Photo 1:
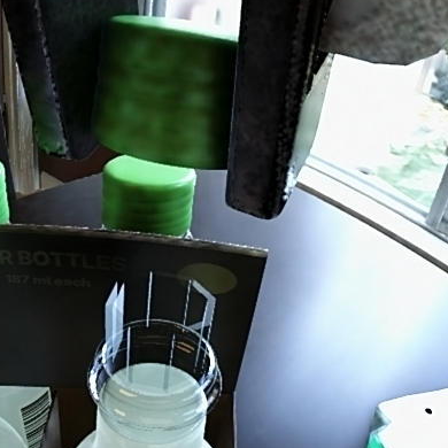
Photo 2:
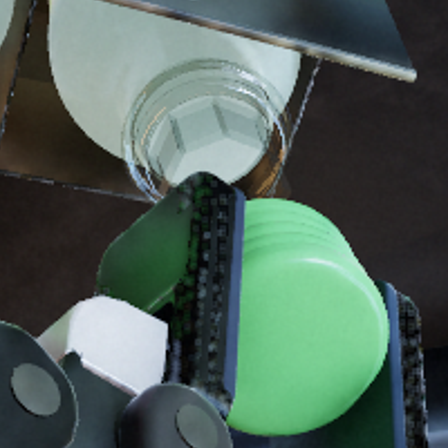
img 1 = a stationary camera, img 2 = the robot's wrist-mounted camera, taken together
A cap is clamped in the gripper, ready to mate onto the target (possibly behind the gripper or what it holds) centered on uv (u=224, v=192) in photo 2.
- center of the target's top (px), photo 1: (161,301)
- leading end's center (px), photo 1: (176,140)
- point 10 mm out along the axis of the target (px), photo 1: (165,255)
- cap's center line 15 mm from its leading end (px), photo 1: (193,44)
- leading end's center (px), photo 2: (256,284)
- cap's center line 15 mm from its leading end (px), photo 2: (284,340)
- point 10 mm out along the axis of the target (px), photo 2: (233,220)
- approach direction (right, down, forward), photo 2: [-0.11, -0.40, 0.91]
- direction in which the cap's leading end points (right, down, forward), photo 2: [-0.18, -0.38, 0.91]
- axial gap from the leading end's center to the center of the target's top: 30.7 mm
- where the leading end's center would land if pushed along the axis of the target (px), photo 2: (224,189)
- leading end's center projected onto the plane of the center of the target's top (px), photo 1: (161,300)

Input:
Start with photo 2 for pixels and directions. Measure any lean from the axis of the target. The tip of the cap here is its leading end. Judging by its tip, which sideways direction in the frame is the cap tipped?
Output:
Left

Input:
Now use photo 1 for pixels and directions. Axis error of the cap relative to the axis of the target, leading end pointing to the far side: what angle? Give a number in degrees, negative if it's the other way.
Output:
-2

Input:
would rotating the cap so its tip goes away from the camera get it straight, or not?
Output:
yes
